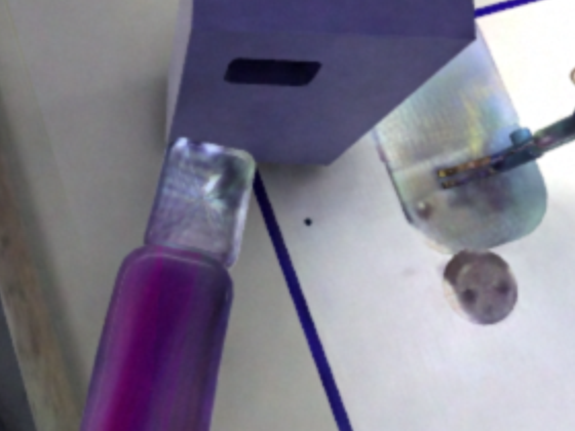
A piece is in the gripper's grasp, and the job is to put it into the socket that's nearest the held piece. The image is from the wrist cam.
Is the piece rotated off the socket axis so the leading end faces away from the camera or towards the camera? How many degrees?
Away, 8°

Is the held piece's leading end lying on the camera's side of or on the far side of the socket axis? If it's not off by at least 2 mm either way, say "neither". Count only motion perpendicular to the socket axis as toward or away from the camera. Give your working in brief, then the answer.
Leading end at [211, 151], socket at [271, 72]
Gap along the axis ≈ 26.0 mm
Pushed straight in, it lands at [213, 60]
Its miss has a component of 15.5 px towards the camera
Scale that way ≈ 1.82 px/mm
Offset = 15.5 / 1.82 = 8.5 mm
Final answer: Camera's side

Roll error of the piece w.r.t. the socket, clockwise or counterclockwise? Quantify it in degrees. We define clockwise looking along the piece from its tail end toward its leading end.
Counterclockwise, 2°

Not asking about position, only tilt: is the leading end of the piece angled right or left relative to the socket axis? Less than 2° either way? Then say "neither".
Right

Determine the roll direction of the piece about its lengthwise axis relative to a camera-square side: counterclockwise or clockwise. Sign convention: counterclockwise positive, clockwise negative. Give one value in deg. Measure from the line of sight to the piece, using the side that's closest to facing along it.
-2

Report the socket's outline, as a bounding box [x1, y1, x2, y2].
[222, 57, 324, 86]

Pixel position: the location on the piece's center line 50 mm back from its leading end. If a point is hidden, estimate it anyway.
[171, 335]

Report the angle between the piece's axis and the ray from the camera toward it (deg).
62°

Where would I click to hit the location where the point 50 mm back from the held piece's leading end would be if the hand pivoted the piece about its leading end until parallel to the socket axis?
[206, 341]

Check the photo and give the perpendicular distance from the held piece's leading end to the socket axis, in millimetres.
17.8 mm
